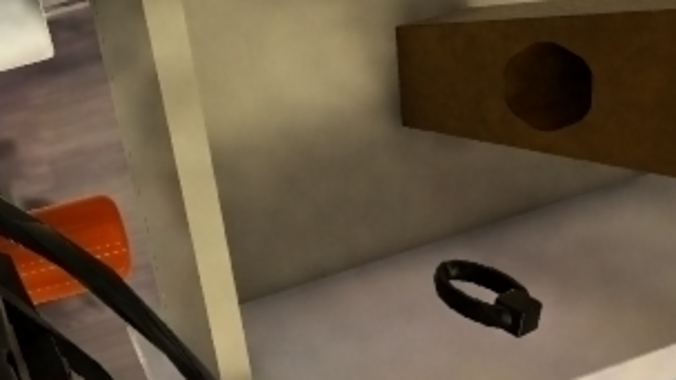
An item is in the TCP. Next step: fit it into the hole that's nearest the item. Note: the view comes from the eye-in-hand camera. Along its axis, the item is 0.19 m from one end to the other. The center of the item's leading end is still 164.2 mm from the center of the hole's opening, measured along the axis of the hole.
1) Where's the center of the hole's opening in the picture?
(544, 87)

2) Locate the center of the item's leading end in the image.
(122, 235)

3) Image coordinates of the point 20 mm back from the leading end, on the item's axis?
(63, 250)

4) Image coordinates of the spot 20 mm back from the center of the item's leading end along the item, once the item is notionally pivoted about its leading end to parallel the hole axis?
(63, 252)

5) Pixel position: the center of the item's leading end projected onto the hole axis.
(113, 205)

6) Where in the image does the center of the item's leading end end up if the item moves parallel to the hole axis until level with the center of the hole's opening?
(563, 112)

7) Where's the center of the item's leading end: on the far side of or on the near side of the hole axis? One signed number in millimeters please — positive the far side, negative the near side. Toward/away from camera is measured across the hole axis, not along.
-3.3

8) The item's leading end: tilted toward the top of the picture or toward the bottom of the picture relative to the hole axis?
down

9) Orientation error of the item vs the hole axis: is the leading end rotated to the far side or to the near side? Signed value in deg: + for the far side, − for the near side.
-1
